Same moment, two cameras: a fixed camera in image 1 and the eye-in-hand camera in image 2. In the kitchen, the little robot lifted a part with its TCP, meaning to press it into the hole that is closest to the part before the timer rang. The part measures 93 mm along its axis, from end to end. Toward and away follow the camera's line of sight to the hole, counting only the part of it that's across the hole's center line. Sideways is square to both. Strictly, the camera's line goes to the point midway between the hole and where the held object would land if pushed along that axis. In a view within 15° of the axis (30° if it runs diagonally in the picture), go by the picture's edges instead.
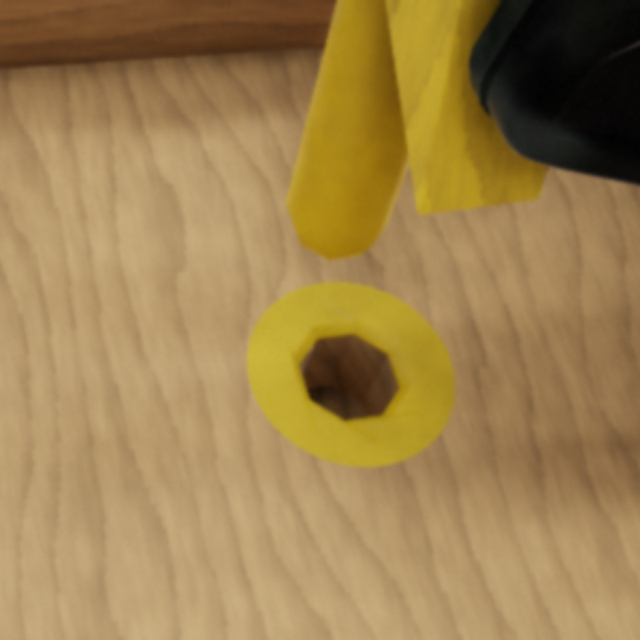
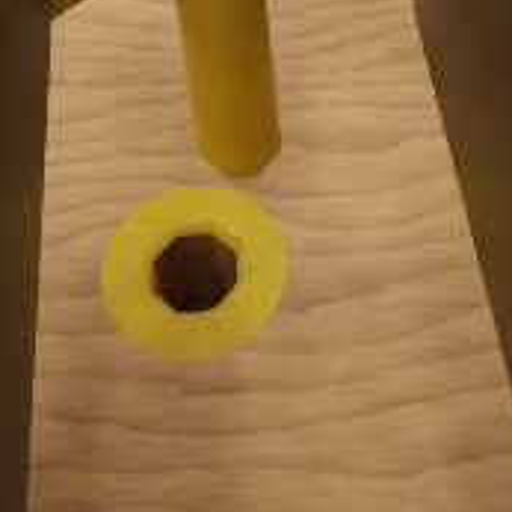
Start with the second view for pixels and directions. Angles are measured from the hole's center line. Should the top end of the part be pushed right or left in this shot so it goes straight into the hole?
Left.
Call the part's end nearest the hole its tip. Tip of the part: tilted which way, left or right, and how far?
3.9° to the left
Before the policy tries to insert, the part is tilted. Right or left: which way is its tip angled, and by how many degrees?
Left, 3.9 degrees
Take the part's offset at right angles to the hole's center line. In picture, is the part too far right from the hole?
Yes
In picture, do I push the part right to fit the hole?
No
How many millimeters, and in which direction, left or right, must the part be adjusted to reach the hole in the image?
9.2 mm, left
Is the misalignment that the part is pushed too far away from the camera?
Yes
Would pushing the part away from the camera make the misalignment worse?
Yes
